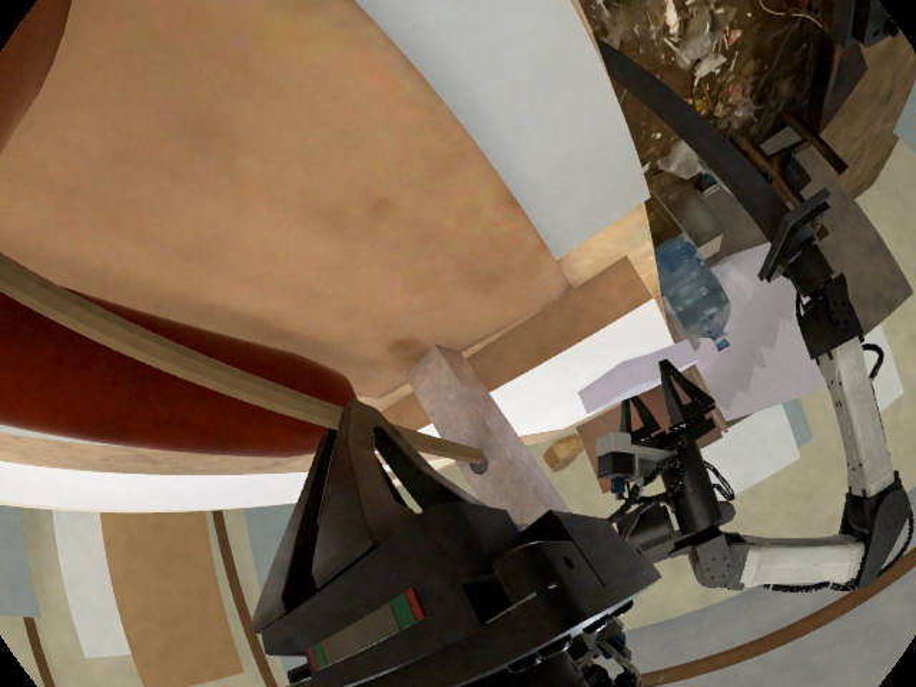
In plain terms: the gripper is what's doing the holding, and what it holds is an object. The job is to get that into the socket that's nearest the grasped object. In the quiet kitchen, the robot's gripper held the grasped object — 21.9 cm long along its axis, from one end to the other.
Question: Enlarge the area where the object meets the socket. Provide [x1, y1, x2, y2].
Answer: [400, 400, 550, 550]
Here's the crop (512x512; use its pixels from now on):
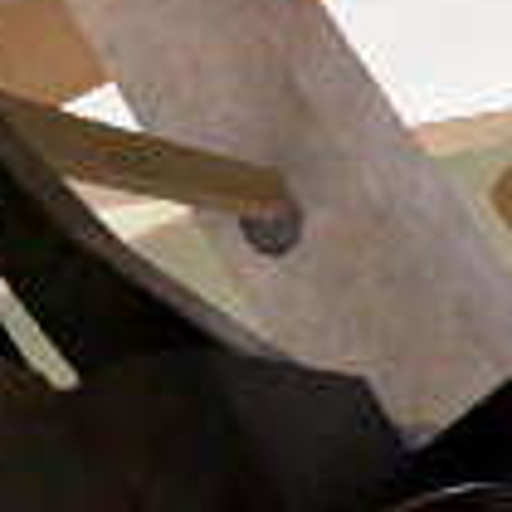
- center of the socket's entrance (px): [271, 220]
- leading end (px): [265, 194]
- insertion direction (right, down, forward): [0.54, 0.17, 0.82]
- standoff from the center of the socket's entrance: 10.6 mm
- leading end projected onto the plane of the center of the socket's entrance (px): [297, 189]
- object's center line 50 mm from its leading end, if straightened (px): [68, 225]
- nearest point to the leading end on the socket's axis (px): [238, 227]

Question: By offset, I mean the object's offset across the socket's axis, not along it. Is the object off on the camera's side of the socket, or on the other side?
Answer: the camera's side

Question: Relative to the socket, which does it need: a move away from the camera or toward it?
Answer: away

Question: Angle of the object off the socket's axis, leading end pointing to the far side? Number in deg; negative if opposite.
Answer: -1

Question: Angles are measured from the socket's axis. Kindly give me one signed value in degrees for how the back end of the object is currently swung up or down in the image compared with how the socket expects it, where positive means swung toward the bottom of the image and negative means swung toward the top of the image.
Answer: -13°

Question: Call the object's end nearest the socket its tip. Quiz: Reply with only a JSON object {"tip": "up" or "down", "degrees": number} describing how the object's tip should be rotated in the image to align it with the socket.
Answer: {"tip": "up", "degrees": 13}

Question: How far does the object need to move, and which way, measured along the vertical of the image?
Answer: 4.4 mm toward the bottom
